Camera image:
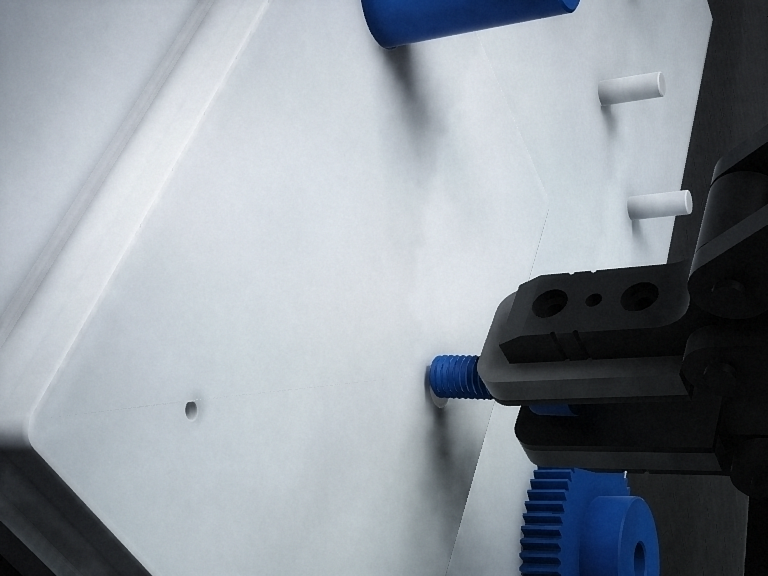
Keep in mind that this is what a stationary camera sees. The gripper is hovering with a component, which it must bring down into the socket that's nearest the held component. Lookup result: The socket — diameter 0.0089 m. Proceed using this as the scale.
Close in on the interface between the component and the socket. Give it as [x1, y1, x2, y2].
[390, 320, 490, 420]
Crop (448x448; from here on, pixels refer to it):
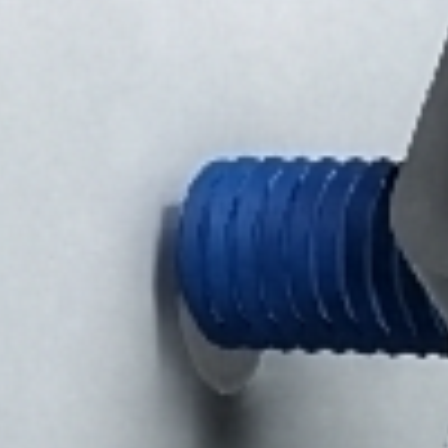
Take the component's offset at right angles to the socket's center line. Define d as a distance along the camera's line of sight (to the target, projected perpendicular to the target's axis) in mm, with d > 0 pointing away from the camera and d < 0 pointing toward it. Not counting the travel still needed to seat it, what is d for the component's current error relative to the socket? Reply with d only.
-3.5
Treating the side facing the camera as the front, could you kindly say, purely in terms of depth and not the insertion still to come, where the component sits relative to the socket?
In front of it
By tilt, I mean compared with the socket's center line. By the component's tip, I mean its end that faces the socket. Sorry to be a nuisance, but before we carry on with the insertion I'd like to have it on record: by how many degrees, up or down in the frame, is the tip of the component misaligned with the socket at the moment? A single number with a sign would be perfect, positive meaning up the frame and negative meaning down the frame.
+3.9°
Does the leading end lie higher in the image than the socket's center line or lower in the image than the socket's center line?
Higher
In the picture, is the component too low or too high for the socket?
It's too high in the picture.
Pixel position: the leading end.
(223, 252)
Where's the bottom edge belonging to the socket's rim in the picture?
(232, 391)
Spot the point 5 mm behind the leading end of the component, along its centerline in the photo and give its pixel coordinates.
(328, 255)
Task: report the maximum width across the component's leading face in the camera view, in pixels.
193 px
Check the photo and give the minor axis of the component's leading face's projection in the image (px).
92 px
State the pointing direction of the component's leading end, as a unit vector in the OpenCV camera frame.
[-0.86, 0.01, 0.52]
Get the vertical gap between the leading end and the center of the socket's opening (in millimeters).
1.7 mm
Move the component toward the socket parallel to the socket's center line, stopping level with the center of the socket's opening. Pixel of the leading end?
(188, 254)
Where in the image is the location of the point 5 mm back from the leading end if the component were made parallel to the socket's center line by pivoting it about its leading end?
(330, 247)
